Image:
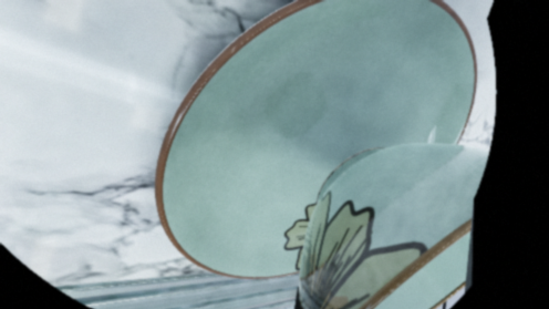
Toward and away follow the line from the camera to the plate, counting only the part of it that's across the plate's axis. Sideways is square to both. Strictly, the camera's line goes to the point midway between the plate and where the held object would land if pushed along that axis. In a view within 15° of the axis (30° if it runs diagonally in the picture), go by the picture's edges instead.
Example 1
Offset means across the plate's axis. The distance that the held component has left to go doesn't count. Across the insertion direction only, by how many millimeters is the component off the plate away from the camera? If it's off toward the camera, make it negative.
-18.7 mm
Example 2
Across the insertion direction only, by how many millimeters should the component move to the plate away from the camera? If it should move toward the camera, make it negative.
+18.7 mm
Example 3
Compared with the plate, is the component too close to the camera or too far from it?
Too close
